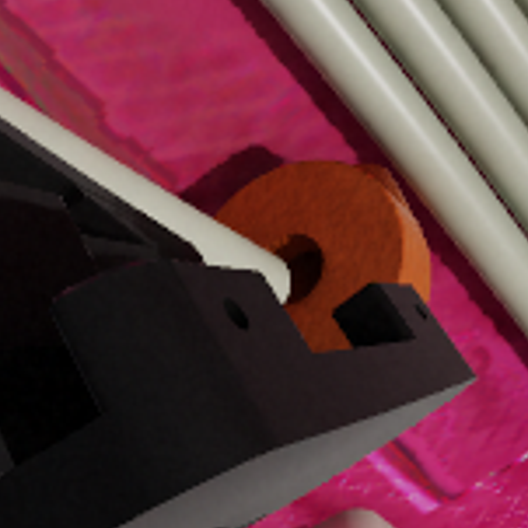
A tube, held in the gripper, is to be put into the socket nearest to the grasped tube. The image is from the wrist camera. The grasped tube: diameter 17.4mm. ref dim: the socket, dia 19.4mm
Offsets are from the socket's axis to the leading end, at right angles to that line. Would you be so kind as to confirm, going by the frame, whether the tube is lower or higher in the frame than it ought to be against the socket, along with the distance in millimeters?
Lower, 7.8 mm
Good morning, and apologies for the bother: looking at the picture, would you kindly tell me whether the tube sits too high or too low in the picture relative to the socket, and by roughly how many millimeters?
Too low, by 7.8 mm
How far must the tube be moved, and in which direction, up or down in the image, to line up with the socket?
7.8 mm up
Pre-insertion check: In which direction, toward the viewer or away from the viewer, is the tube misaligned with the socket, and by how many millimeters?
Toward the viewer, 3.0 mm
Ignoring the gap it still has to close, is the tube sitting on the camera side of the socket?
Yes
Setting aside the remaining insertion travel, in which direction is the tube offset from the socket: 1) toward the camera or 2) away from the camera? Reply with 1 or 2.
1
